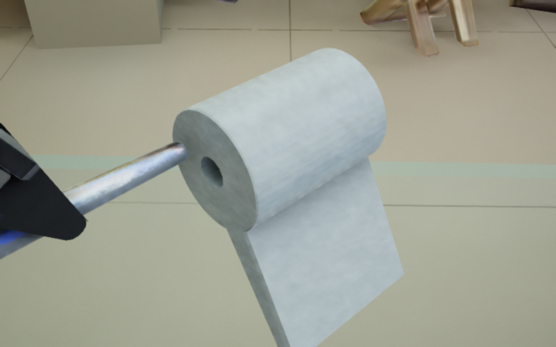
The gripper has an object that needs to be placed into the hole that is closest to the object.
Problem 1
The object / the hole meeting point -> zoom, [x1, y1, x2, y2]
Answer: [70, 80, 250, 260]
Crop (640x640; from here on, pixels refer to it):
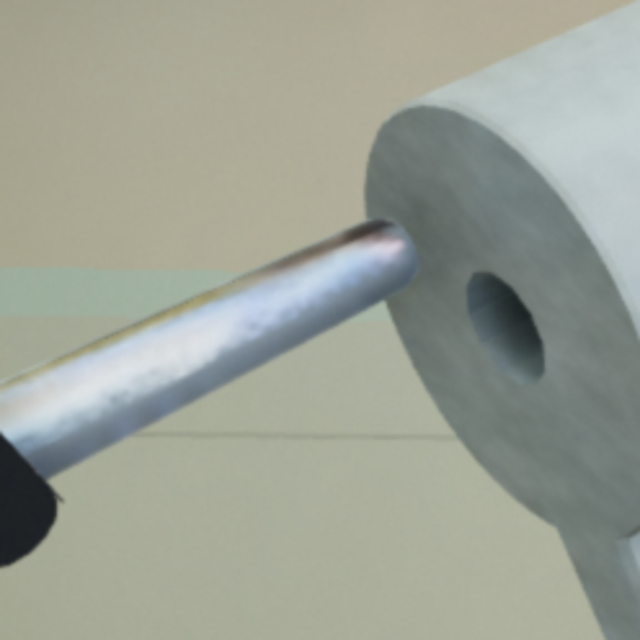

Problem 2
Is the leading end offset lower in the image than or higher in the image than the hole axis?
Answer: higher

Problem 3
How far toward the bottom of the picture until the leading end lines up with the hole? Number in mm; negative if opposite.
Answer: 10.8

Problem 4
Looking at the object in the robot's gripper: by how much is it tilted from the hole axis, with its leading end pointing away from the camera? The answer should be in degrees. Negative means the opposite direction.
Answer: 0.2

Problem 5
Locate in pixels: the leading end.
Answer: [405, 244]

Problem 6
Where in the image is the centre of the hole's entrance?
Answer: [505, 328]

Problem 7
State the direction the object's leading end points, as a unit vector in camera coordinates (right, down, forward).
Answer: [0.73, -0.42, 0.54]

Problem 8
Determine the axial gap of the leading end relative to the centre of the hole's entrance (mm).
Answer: 5.6 mm

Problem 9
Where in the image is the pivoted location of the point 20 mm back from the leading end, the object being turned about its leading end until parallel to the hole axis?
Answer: [210, 339]

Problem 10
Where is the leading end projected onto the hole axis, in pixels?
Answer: [455, 354]

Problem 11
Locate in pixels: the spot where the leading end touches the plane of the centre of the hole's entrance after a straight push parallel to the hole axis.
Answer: [455, 220]
